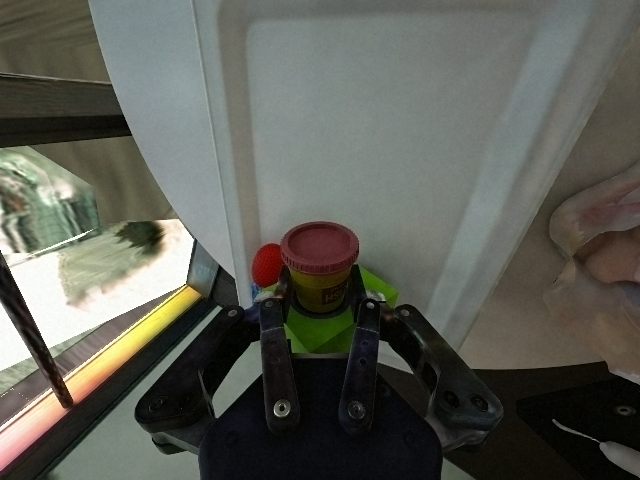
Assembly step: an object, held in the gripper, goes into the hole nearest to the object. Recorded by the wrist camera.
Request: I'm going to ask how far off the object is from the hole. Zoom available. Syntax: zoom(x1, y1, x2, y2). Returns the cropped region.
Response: zoom(260, 220, 380, 340)
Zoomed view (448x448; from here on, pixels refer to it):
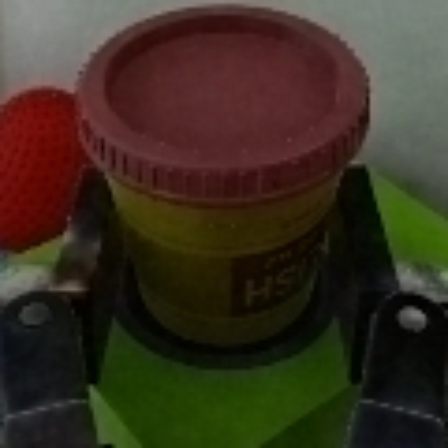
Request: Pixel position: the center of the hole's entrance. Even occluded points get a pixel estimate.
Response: (222, 278)
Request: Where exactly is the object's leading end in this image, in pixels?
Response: (226, 275)
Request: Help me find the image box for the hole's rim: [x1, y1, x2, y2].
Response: [121, 214, 322, 355]
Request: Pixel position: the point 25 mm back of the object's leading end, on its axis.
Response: (224, 185)
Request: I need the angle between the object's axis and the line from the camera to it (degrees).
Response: 42
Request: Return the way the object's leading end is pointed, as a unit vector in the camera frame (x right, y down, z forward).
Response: [0.01, 0.82, 0.57]
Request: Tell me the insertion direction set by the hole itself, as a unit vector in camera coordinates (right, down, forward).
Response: [-0.05, 0.86, 0.50]
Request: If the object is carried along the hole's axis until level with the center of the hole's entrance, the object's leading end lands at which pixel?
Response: (225, 285)
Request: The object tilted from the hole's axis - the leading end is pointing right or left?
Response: Right
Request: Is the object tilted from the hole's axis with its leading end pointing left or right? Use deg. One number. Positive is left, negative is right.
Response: -3
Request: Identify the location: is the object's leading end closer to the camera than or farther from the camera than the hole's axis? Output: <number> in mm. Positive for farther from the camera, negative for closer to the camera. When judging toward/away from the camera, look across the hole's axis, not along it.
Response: -2.2
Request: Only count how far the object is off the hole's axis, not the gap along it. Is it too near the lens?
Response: Yes
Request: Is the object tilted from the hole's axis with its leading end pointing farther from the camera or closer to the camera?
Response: Farther
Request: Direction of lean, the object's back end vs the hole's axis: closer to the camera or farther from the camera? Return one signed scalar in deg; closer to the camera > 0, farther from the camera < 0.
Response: 5
